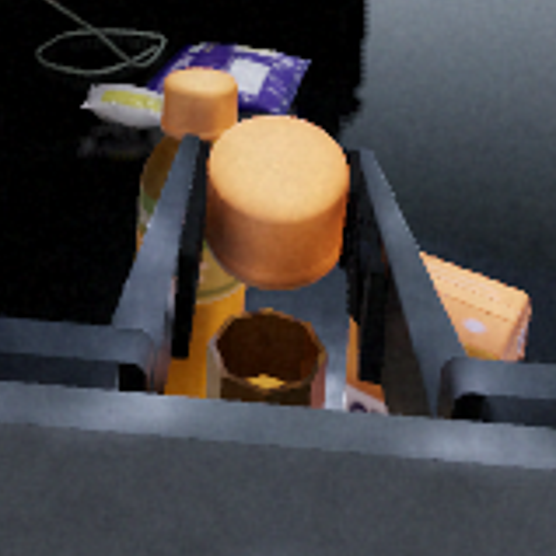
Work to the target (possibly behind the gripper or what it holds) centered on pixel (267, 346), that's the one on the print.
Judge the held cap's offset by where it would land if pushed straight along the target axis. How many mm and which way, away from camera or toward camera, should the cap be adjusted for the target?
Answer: 7 mm toward the camera.
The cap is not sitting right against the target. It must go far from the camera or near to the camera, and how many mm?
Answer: Near to the camera, by 7 mm.
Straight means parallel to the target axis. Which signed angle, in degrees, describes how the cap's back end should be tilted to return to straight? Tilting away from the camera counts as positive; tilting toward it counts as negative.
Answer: +18.7°
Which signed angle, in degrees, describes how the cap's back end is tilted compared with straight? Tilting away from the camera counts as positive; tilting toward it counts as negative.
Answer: -18.7°
